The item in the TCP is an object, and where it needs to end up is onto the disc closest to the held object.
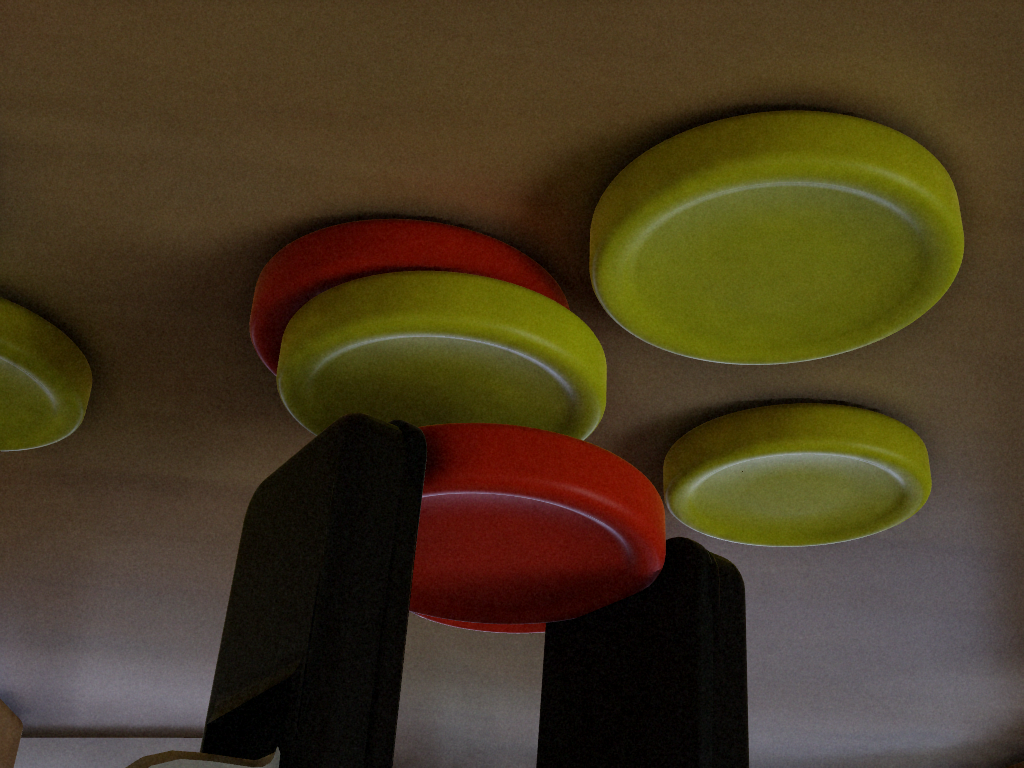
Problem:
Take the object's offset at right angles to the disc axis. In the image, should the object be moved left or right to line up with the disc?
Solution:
Left

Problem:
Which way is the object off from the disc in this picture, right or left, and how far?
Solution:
Right, 5 mm

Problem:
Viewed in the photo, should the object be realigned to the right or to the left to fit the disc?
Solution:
Left

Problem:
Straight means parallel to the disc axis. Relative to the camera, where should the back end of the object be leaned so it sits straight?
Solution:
Away from the camera

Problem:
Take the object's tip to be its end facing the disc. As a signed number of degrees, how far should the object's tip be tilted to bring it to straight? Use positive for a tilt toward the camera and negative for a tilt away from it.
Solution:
+4°

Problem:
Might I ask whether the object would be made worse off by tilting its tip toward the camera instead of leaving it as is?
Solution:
No
